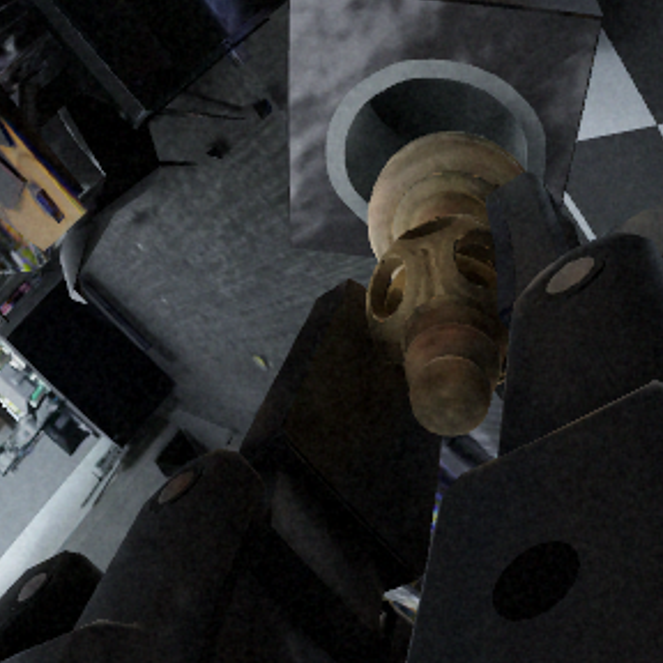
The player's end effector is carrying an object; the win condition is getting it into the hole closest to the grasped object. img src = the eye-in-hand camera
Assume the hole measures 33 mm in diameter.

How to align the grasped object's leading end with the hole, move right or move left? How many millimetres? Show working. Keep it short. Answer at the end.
Leading end at (452, 210), hole at (435, 160)
Gap along the axis ≈ 6.4 mm
Pushed straight in, it lands at (453, 189)
Its miss has a component of 20.6 px right
Scale that way ≈ 5.49 px/mm
Offset = 20.6 / 5.49 = 3.8 mm
Final answer: 3.8 mm left
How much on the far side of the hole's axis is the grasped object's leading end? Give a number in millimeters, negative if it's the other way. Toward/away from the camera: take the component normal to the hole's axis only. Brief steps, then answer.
Leading end at (452, 210), hole at (435, 160)
Gap along the axis ≈ 6.4 mm
Pushed straight in, it lands at (453, 189)
Its miss has a component of 27.9 px away from the camera
Scale that way ≈ 4.58 px/mm
Offset = 27.9 / 4.58 = 6.1 mm
Final answer: 6.1
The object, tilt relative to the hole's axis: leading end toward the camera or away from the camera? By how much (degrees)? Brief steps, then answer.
If it were straight, the object would be seen about 36° from end-on
It's seen about 17° from end-on
Its rear end leans 36 - 17 = 19° toward the camera, so its leading end points away from the camera
Final answer: 19° away
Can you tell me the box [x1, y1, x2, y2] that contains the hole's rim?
[344, 78, 526, 231]
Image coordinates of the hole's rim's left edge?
(343, 153)
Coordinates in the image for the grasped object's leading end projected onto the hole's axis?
(433, 180)
